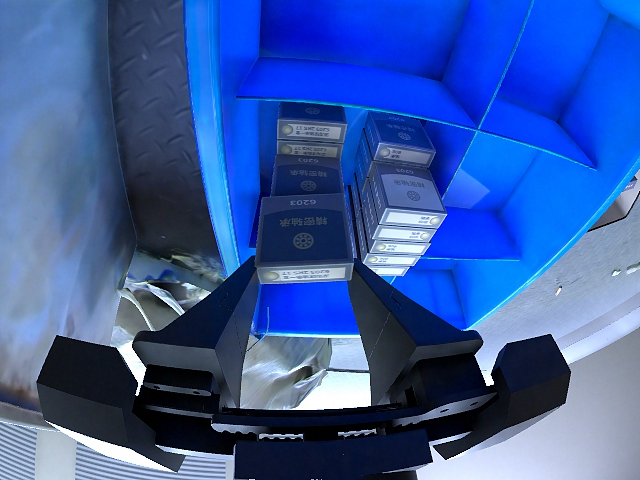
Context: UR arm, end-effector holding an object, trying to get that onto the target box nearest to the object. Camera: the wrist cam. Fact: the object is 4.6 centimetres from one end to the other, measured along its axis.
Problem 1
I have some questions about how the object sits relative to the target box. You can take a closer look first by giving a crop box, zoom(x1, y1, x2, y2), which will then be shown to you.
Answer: zoom(200, 110, 390, 300)
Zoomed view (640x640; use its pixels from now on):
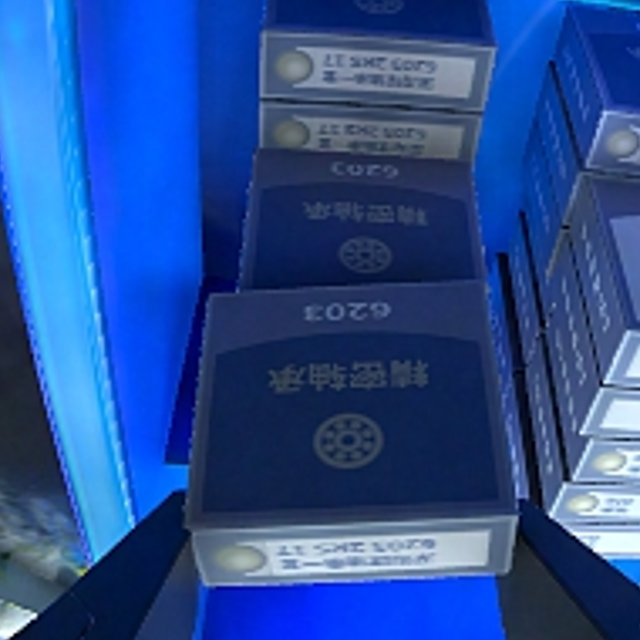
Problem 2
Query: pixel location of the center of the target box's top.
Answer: (370, 129)
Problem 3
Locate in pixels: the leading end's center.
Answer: (348, 319)
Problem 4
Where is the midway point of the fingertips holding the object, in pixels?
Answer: (363, 511)
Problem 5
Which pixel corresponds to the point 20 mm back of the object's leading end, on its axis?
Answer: (350, 411)
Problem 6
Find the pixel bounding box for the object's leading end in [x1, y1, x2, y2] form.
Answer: [207, 278, 486, 358]
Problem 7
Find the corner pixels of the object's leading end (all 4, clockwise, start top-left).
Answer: (207, 291), (486, 278), (481, 346), (222, 358)
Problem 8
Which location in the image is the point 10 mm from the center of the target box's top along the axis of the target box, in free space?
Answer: (371, 158)
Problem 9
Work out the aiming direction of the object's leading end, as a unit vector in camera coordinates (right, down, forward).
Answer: [-0.05, -0.79, 0.61]
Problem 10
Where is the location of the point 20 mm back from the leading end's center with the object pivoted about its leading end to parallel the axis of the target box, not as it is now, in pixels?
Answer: (349, 413)
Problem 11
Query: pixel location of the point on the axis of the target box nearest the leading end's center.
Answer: (374, 310)
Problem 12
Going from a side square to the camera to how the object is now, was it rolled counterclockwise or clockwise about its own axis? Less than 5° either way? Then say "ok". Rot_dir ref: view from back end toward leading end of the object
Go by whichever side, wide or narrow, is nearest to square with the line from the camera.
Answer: ok
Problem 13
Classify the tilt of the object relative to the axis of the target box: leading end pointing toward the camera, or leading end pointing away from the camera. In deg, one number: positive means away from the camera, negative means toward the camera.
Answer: 1
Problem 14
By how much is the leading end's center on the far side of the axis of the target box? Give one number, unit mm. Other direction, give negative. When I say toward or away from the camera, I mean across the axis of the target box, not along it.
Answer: 2.0
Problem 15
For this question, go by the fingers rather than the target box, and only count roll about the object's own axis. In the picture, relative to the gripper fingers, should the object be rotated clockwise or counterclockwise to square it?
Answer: It should be rotated clockwise.
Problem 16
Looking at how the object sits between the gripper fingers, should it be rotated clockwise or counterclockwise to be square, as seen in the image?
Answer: Clockwise
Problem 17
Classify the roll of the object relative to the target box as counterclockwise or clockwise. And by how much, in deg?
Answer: 8° counterclockwise
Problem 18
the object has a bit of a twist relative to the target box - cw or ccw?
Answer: ccw
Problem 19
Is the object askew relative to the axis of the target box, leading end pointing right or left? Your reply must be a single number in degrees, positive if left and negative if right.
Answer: 1
